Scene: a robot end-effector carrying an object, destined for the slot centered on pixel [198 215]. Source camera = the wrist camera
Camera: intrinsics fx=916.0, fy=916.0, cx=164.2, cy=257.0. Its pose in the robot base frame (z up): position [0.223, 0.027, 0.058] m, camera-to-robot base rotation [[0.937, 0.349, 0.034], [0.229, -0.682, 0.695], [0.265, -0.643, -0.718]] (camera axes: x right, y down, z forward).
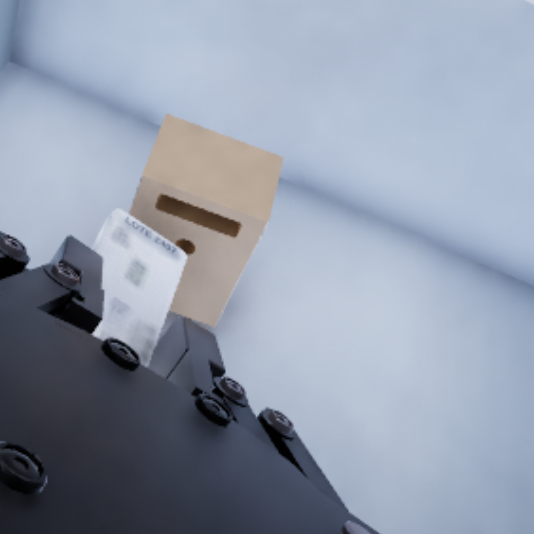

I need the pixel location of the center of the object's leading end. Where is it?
[148, 235]

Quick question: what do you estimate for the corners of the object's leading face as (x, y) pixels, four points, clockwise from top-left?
[117, 205], [189, 253], [178, 265], [107, 217]

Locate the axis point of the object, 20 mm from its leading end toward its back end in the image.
[124, 290]

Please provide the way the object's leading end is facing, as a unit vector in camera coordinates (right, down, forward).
[0.23, -0.60, 0.77]

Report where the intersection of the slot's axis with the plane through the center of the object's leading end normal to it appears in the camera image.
[188, 247]

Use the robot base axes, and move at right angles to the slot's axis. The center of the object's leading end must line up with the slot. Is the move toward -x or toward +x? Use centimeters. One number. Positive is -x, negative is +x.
-0.9

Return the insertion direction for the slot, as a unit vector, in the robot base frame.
[0.00, 1.00, 0.00]

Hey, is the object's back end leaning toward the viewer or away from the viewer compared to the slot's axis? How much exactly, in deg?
6.1° toward

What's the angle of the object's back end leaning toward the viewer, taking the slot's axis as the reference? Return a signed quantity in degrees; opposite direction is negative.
6.1

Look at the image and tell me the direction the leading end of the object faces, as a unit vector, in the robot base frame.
[0.04, 0.99, -0.10]

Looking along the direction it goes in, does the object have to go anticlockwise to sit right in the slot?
Yes

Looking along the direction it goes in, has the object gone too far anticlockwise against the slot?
No

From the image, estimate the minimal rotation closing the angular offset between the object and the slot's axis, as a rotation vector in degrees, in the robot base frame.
[6, 0, 2]

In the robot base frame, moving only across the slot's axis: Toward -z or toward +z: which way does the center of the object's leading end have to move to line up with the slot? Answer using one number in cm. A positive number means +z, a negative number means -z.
0.1

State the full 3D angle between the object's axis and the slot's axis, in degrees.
6.3
